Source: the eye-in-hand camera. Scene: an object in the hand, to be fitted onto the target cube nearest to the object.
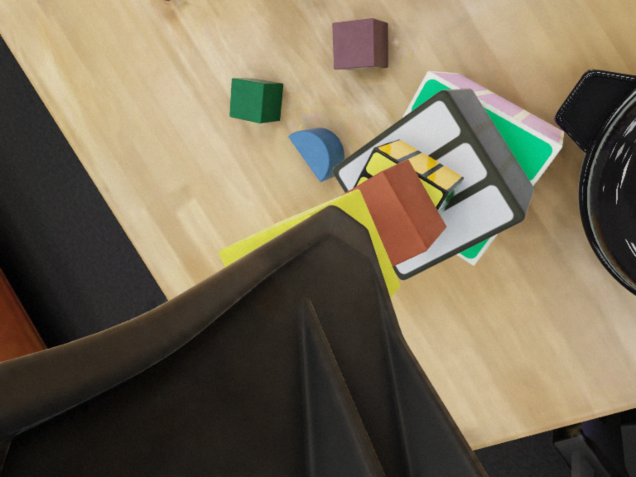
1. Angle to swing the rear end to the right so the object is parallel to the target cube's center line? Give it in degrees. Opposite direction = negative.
0
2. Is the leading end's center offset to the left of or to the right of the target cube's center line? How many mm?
0.1 mm right
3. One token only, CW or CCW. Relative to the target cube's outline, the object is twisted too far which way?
CW
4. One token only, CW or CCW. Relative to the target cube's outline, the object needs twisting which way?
CCW
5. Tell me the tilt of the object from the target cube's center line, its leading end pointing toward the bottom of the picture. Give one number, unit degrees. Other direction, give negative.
0
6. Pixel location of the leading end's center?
(336, 253)
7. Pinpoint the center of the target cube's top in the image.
(368, 230)
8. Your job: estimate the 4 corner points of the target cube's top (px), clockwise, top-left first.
(313, 211), (382, 169), (428, 251), (355, 285)
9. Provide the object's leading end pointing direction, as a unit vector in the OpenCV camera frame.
[0.44, -0.28, 0.85]
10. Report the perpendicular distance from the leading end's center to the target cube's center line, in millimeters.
0.3
